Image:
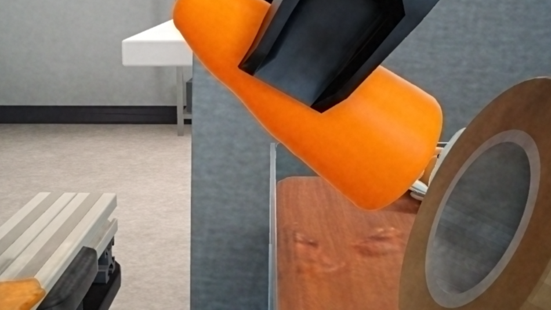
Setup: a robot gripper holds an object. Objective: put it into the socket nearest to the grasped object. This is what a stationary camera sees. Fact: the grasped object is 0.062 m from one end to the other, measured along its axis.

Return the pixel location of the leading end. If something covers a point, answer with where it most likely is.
[397, 153]
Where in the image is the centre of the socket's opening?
[477, 215]
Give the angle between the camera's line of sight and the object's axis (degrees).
62.6 degrees
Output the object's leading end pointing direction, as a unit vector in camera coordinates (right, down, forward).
[0.82, 0.51, 0.26]
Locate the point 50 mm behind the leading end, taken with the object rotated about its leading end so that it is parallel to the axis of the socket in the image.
[202, 60]
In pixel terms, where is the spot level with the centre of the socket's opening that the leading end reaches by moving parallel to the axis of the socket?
[473, 189]
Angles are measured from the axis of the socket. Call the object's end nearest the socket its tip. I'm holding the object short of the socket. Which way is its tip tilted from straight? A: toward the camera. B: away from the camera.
B
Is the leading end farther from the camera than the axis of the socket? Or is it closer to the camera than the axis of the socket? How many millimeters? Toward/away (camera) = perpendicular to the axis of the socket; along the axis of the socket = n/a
Farther, 7.8 mm
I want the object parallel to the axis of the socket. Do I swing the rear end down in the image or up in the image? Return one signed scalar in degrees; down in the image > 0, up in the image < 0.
+6.7
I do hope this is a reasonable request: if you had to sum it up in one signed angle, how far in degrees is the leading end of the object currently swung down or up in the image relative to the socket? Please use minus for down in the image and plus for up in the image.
-6.7°
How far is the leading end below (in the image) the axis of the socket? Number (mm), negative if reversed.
-4.9
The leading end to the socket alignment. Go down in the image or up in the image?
Down
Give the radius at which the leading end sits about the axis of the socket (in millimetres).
9.2 mm
